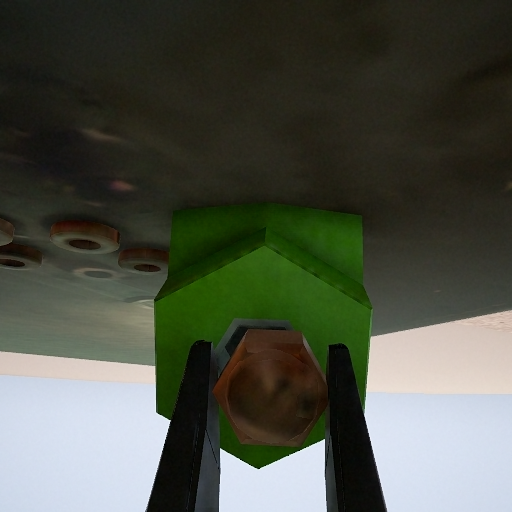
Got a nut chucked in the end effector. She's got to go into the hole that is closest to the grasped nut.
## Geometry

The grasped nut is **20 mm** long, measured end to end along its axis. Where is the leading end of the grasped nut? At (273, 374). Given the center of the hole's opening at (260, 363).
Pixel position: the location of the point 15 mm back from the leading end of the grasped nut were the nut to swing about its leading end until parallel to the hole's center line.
(272, 416)
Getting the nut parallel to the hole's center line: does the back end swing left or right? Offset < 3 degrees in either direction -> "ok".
ok
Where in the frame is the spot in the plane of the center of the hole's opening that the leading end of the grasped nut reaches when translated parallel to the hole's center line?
(275, 317)
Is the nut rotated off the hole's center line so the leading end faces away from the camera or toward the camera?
away
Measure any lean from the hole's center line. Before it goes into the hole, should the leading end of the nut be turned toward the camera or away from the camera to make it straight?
toward
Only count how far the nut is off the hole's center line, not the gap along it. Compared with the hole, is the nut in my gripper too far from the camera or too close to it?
It's too close to the camera.
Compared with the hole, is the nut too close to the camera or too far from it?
Too close
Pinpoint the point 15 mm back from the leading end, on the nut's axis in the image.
(272, 396)
